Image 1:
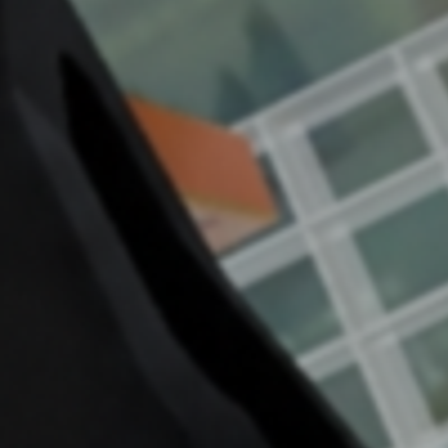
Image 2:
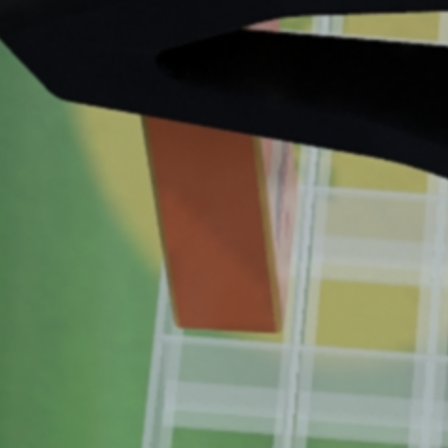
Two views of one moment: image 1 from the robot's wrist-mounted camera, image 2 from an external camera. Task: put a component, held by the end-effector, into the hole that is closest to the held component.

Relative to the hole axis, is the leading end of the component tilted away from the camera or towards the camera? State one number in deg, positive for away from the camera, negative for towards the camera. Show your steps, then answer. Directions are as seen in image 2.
If it were straight, the component would be seen about 32° from end-on
It's seen about 29° from end-on
Its rear end leans 32 - 29 = 3° towards the camera, so its leading end points away from the camera
Answer: 3
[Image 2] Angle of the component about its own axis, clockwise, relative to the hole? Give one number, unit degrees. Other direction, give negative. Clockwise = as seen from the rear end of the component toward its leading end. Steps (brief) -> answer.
Across its leading end, its midline runs from [181, 255] to [291, 261]
Matched to the hole, that would run from [181, 256] to [291, 259]
So it's rolled about 2° clockwise
Answer: 2
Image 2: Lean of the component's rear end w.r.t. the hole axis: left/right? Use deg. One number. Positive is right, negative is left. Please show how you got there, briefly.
Leading end at [236, 258]
20 mm back along its center line: [223, 162]
If it were straight, that would be at [238, 149]
The difference has a component of 14.5 px left
At about 10.14 px/mm, that's 14.5 / 10.14 = 1.4 mm
Its rear end leans asin(1.4 / 20) = 4° that way, so its leading end points right
Answer: -4
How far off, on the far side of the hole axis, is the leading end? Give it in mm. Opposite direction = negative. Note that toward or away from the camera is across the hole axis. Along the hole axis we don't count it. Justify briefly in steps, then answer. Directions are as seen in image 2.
Image 2: leading end at [236, 258], hole at [235, 261]
Image 1: leading end at [204, 207], hole at [211, 205]
Let g be the gap along the axis, d the offset away from image 2's camera, and s the offset to the right in image 2
s ≈ 0.1 mm
In image 2 it looks 0.3 mm out along the axis: 0.53 g + 0.84 d = 0.3
In image 1 it looks 0.8 mm out along the axis: 0.29 g - 0.74 d - 0.61 s = 0.8
Solving: g = 1.5 mm, d = -0.6 mm
Answer: -0.6
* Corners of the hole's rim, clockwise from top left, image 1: [128, 189], [252, 123], [297, 221], [168, 289]
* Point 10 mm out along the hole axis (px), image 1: [187, 200]
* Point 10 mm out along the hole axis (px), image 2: [236, 208]
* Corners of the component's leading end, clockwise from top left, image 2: [190, 181], [298, 186], [283, 336], [173, 330]
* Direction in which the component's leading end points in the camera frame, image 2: [0.06, 0.49, 0.87]
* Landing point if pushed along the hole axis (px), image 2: [236, 265]
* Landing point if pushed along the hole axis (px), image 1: [207, 208]
